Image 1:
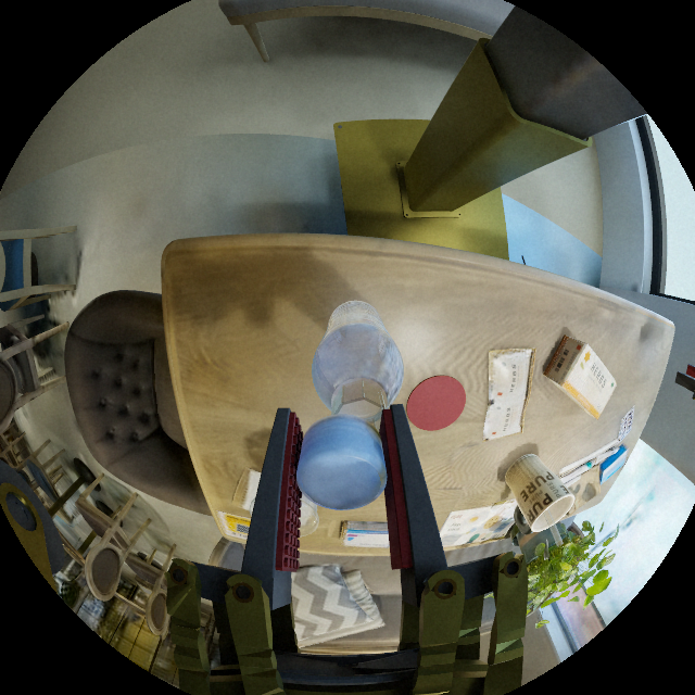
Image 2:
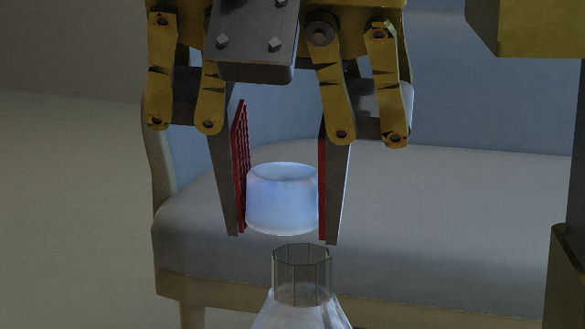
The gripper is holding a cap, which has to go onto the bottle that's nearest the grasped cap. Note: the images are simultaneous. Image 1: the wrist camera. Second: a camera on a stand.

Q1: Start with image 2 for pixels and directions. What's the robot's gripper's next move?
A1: Shift the cap 7.8 mm right and 0.7 mm to the far side. Then slide it straight on.
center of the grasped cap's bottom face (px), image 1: (342, 445)
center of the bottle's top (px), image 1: (360, 422)
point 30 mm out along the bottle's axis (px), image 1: (362, 468)
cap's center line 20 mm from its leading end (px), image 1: (341, 480)
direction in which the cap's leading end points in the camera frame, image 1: [0.00, -0.28, 0.96]
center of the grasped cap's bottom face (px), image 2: (283, 222)
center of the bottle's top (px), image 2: (301, 253)
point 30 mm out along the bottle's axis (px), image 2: (302, 187)
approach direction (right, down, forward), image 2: [-0.01, 0.95, 0.30]
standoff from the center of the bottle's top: 14.4 mm
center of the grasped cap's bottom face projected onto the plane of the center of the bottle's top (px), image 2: (283, 254)
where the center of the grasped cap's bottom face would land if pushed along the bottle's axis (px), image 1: (343, 426)

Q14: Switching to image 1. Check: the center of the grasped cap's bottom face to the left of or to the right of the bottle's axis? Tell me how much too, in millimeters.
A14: left, 7.6 mm
